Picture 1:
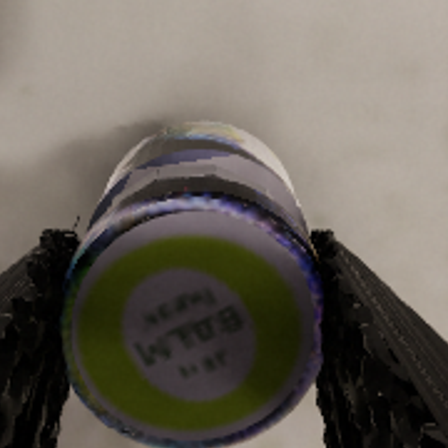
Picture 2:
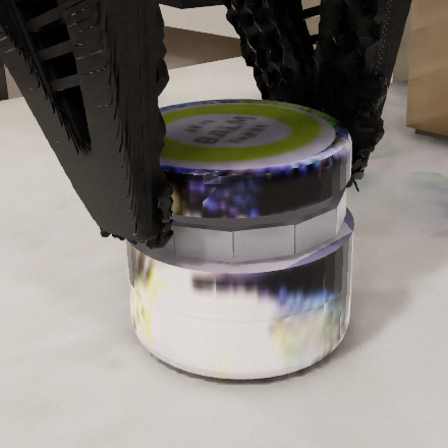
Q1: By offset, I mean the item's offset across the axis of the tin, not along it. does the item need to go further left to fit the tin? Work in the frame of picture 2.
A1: no

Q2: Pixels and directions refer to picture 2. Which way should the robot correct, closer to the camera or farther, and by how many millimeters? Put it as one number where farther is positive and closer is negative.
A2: -2.1 mm

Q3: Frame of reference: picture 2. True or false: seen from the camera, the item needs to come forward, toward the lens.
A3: True
